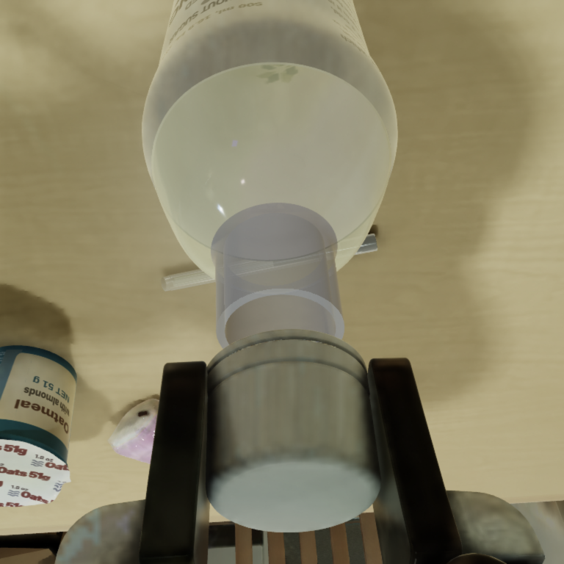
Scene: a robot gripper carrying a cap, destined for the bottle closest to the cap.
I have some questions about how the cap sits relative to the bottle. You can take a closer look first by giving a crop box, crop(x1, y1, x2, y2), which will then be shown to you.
crop(130, 220, 460, 550)
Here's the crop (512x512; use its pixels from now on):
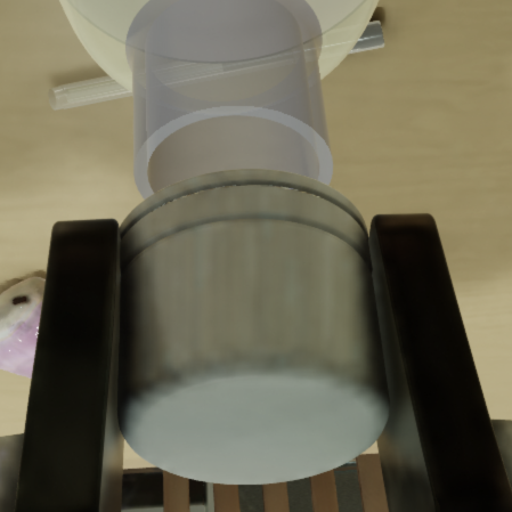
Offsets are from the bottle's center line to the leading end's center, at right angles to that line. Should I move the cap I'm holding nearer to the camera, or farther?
I should move it nearer.
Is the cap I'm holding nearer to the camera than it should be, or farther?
It's farther than it should be.
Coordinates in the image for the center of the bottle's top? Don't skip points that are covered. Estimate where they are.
(234, 174)
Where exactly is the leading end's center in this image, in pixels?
(240, 246)
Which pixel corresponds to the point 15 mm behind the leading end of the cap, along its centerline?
(246, 356)
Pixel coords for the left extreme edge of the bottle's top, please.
(133, 180)
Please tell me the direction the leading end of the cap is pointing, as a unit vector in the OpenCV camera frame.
[-0.04, -0.72, 0.70]
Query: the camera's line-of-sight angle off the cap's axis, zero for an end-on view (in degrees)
55.0
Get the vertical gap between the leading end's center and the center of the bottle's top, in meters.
0.0065
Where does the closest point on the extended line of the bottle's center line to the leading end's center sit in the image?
(237, 217)
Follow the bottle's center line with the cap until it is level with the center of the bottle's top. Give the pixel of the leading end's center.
(237, 204)
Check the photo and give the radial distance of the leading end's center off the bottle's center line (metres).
0.0062
